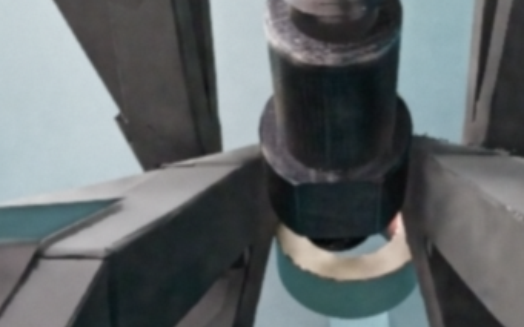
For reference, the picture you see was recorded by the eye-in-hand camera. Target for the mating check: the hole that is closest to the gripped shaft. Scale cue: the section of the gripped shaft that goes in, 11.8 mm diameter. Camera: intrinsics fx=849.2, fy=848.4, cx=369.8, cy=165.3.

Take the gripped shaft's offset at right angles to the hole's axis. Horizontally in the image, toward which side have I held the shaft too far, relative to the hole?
The left.
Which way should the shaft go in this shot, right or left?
It should go right.
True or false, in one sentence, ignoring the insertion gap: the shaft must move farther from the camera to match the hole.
True, it must move farther from the camera.
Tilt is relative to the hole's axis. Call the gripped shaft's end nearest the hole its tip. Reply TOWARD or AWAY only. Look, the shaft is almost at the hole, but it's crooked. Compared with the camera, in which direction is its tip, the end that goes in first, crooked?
AWAY
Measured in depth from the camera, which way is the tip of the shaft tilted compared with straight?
Away from the camera
